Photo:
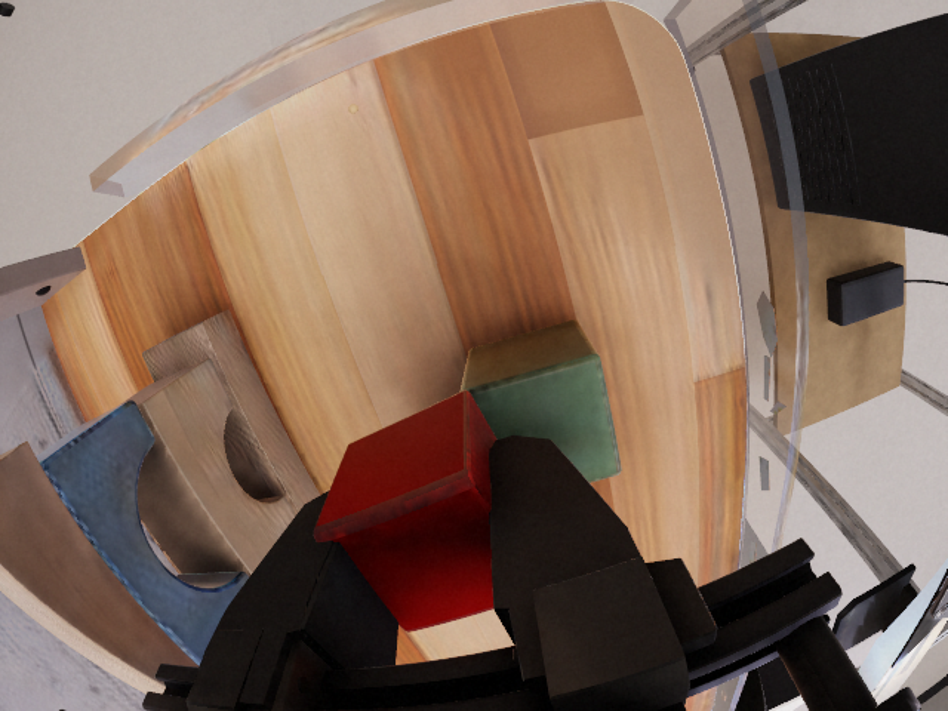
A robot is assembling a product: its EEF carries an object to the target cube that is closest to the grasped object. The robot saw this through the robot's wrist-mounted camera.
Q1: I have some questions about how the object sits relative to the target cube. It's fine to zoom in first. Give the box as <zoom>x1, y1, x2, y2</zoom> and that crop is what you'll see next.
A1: <zoom>100, 140, 650, 690</zoom>
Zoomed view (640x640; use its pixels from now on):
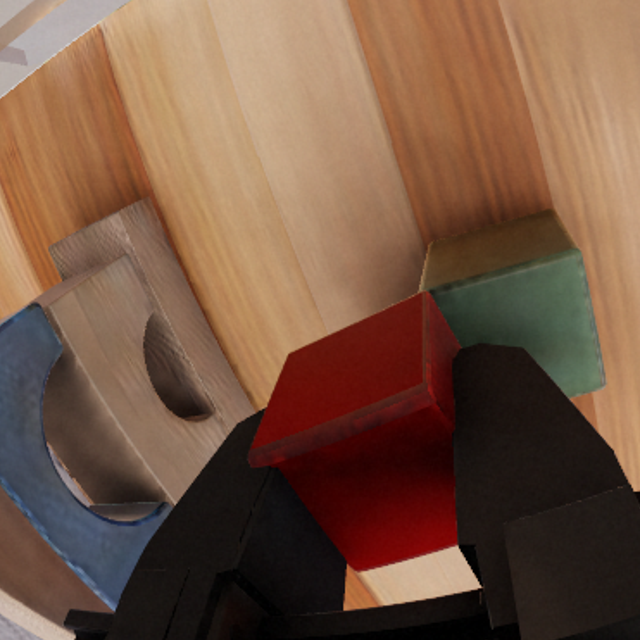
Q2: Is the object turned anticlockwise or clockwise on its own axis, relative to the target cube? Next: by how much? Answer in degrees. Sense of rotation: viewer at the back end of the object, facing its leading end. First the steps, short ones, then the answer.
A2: Across its leading end, its midline runs from (332, 409) to (465, 353)
Matched to the target cube, that would run from (326, 400) to (470, 363)
So it's rolled about 10° anticlockwise
Final answer: anticlockwise, 10°
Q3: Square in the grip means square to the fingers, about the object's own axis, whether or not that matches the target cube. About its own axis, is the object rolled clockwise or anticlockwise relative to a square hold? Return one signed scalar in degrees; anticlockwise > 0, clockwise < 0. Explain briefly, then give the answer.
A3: Across its leading end, its midline runs from (332, 409) to (465, 353)
Square in the fingers, that would run from (326, 401) to (470, 362)
So it's rolled about 8° anticlockwise
Final answer: 8
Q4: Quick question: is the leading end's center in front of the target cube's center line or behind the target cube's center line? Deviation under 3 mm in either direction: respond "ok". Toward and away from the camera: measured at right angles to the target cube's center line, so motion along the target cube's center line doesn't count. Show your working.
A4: Leading end at (396, 383), target cube at (518, 346)
Gap along the axis ≈ 2.6 mm
Pushed straight on, it lands at (397, 375)
Its miss has a component of 32.7 px away from the viewer
Scale that way ≈ 4.59 px/mm
Offset = 32.7 / 4.59 = 7.1 mm
Final answer: behind
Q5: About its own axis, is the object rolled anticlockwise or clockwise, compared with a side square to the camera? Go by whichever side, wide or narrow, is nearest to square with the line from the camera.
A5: anticlockwise
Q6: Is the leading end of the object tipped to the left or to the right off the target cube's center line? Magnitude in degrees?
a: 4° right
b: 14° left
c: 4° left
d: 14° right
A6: c
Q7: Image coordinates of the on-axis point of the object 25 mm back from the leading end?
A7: (387, 481)
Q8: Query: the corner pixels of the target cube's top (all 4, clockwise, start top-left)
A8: (413, 294), (582, 248), (609, 390), (463, 427)
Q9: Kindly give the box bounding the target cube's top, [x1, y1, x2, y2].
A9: [413, 248, 609, 427]
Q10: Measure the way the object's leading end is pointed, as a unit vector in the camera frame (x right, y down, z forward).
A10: [-0.01, -0.35, 0.94]
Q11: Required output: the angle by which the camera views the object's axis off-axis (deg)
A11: 35°
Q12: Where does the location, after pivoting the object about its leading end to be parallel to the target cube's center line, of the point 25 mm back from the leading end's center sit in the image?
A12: (375, 480)
